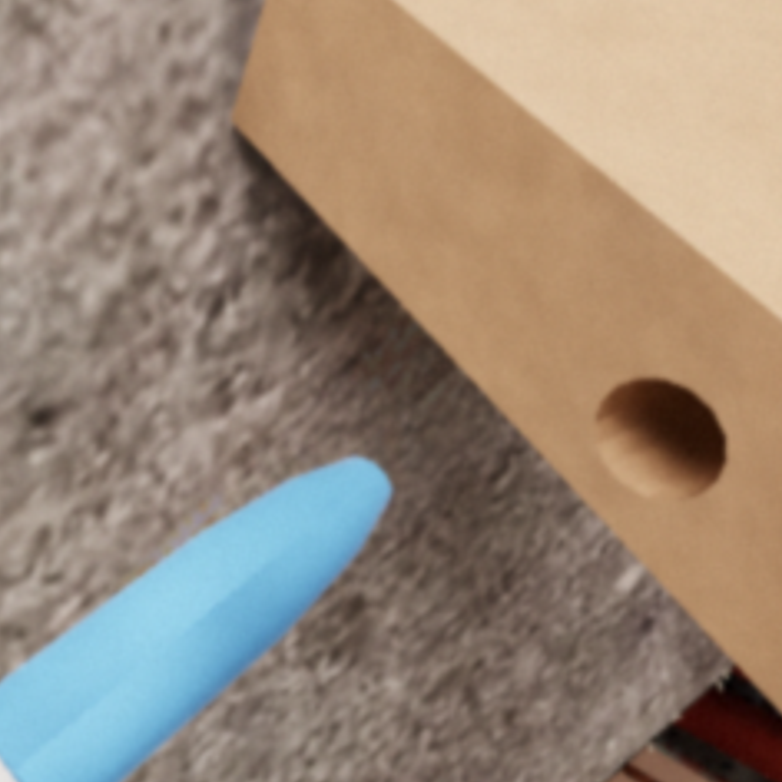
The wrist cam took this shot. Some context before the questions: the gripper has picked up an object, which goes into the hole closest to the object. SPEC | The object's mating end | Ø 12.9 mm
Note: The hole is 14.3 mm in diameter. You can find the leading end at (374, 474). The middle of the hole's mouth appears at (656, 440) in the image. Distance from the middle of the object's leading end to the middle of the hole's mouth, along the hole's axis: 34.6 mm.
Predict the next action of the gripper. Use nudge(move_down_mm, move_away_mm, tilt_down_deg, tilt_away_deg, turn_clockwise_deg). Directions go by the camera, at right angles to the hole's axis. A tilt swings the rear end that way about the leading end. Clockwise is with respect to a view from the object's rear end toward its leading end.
nudge(8.4, -0.4, -14, 0, 0)
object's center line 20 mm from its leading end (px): (237, 586)
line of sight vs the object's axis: 54°
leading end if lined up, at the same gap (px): (414, 548)
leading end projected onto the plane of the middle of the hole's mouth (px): (614, 375)
